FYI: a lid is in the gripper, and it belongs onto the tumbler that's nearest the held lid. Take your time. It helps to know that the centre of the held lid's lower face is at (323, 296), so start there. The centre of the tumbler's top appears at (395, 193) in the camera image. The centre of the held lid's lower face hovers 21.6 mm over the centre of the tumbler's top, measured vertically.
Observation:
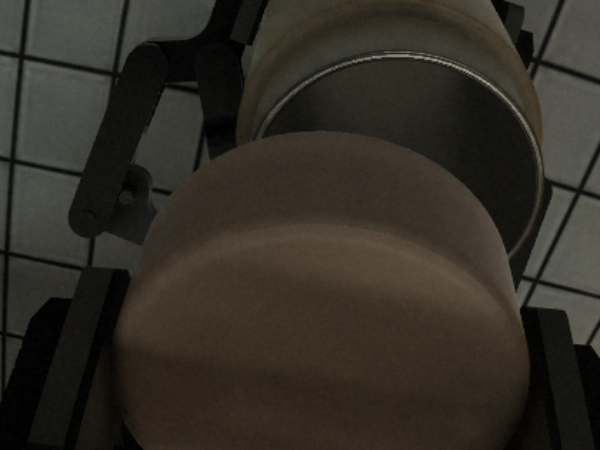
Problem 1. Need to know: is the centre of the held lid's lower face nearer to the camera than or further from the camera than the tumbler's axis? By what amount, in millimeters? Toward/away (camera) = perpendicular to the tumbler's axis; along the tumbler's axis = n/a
8 mm further
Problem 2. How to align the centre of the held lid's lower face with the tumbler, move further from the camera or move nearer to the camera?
nearer
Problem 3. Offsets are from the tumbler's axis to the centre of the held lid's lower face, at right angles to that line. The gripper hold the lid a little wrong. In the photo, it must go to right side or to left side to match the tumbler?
Right side
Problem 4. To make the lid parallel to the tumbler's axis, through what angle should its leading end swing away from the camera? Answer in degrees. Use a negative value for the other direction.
1
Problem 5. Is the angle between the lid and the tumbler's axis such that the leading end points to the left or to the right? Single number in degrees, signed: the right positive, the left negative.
1
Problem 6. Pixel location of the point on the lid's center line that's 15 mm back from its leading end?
(320, 355)
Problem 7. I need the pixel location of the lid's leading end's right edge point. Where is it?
(509, 294)
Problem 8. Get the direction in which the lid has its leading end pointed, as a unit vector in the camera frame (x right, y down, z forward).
[0.02, -0.66, 0.75]
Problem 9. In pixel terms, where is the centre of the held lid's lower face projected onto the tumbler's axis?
(401, 257)
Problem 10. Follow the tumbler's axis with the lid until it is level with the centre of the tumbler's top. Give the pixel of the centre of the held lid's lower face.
(325, 230)
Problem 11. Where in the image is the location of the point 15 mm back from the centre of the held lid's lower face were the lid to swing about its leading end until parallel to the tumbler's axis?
(321, 353)
